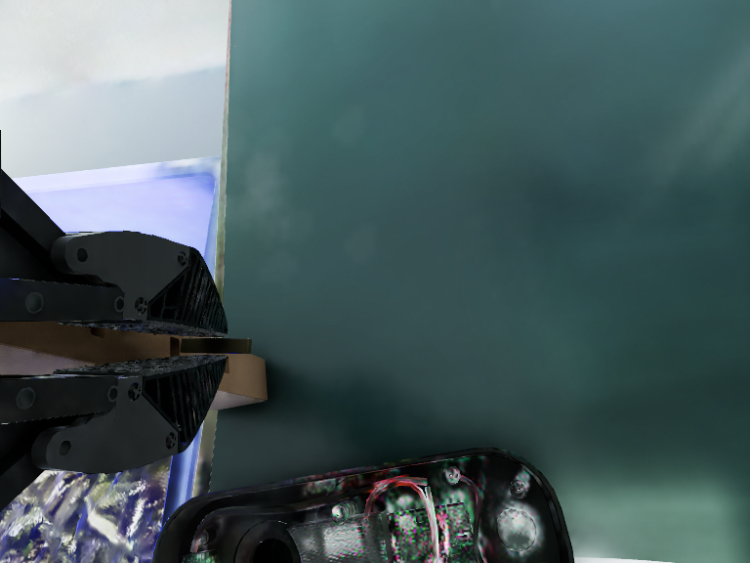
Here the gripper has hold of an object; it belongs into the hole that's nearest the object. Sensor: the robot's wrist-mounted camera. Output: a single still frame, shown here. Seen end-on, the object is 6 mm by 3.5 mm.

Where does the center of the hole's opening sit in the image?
(174, 348)
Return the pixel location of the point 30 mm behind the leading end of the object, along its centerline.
(249, 346)
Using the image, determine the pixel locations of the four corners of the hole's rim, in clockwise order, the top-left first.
(170, 336), (179, 339), (179, 359), (170, 357)
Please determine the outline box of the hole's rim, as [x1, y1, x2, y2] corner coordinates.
[170, 336, 179, 359]
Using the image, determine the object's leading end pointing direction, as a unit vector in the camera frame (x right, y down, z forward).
[-0.98, 0.01, 0.19]
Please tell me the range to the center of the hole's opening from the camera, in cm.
22.3 cm
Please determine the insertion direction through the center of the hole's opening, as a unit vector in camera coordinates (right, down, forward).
[-0.97, 0.21, 0.14]
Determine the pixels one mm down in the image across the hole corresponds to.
2.4
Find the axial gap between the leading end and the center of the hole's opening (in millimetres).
6 mm
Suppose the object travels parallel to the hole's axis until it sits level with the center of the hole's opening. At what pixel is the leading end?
(170, 347)
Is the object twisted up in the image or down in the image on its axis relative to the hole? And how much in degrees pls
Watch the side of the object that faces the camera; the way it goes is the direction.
Hard to tell from this view: probably between 19° up and 10° down. A closer look or another angle would help.
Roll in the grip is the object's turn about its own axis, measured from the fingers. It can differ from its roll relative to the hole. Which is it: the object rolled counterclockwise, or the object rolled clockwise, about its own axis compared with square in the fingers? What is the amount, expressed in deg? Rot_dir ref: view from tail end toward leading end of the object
Can't tell exactly from this view: probably between 21° clockwise and 8° counterclockwise. I'd look again from closer, or from another side.
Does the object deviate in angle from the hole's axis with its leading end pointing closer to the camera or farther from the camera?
farther
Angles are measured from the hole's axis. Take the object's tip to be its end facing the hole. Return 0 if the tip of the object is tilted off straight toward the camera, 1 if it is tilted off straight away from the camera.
1
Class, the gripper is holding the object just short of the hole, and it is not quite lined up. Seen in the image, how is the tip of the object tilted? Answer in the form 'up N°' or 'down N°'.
up 11°
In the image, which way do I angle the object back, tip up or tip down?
Tip down
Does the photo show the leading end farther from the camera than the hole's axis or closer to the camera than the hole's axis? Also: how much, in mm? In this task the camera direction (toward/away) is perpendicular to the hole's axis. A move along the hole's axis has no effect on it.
closer, 3 mm
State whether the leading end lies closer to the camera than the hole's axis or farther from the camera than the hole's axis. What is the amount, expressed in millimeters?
closer, 3 mm
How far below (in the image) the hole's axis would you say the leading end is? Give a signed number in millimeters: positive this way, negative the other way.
0
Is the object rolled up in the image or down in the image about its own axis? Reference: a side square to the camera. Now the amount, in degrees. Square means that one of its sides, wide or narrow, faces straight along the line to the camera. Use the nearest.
Can't tell exactly from this view: somewhere between 21° up and 8° down. A closer look or another angle would help.
